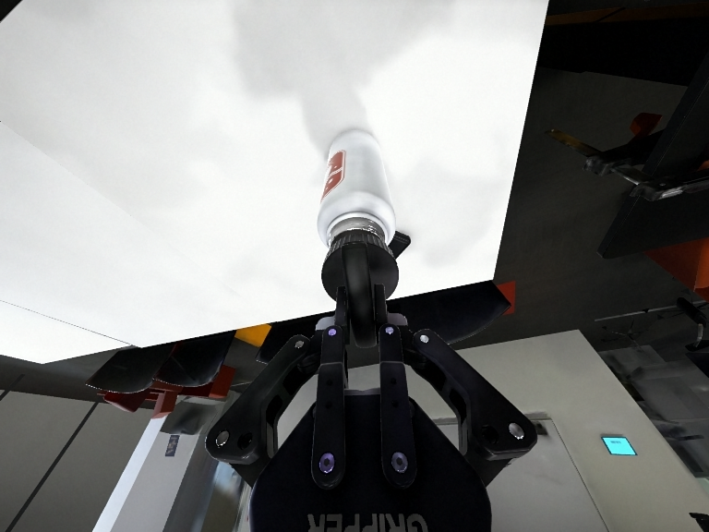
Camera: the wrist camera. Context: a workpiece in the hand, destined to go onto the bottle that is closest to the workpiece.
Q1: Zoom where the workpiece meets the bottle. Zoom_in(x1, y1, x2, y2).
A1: zoom_in(230, 190, 420, 380)
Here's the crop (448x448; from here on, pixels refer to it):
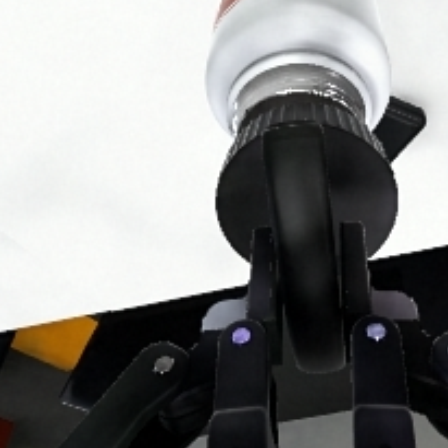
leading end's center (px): (305, 180)
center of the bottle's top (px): (299, 142)
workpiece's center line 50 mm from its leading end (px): (308, 255)
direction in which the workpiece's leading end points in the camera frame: [0.00, -0.48, 0.88]
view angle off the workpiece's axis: 29°
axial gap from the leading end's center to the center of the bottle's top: 0.0211 m
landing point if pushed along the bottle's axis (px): (304, 144)
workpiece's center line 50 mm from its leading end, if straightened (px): (309, 289)
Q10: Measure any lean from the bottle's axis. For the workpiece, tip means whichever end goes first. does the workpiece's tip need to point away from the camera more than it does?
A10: no
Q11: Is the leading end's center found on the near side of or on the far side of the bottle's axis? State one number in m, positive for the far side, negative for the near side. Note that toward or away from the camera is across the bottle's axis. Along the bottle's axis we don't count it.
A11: 0.0012
